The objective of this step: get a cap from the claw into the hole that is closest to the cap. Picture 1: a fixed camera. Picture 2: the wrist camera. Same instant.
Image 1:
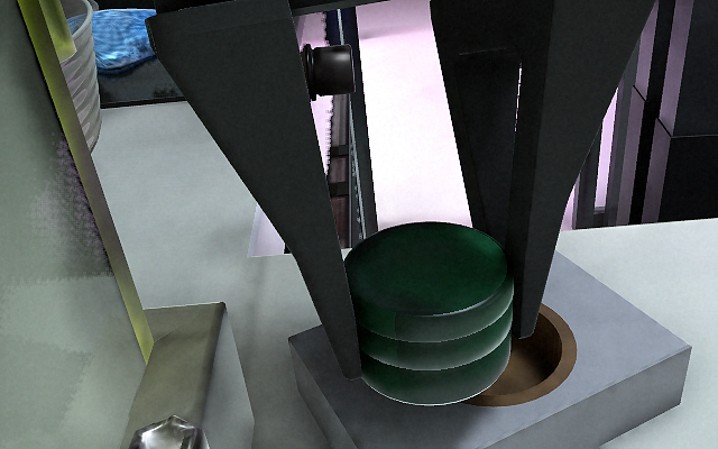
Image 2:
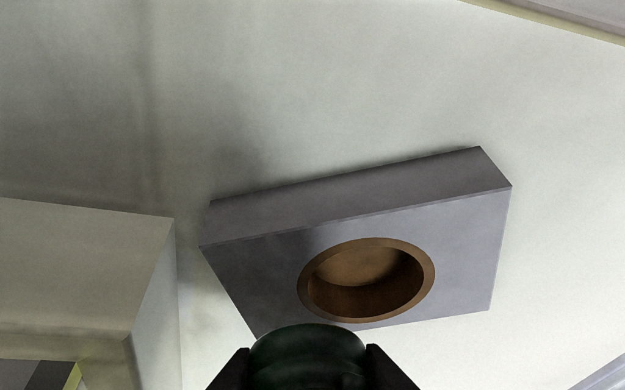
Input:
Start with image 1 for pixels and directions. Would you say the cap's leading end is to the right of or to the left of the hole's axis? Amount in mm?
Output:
13.3 mm left
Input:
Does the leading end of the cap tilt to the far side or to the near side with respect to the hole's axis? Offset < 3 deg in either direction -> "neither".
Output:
neither
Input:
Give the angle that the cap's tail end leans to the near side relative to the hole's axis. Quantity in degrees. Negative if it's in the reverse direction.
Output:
-1
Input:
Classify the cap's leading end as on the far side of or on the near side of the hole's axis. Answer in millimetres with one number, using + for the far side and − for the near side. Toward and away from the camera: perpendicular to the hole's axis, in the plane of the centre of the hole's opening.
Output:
-18.1
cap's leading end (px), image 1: (429,348)
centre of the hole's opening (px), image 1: (487,342)
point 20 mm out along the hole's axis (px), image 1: (487,277)
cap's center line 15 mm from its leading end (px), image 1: (426,293)
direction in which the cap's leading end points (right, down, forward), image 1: [0.09, 0.85, 0.52]
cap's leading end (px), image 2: (307,353)
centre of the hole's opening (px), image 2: (365,285)
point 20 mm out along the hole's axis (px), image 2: (378,348)
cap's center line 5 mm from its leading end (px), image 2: (308,371)
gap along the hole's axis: 14.3 mm
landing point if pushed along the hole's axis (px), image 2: (305,311)
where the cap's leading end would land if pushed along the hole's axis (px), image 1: (432,395)
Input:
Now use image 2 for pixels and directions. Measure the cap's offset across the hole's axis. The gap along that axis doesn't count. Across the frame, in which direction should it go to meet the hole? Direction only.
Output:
right
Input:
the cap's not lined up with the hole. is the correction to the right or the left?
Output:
to the right
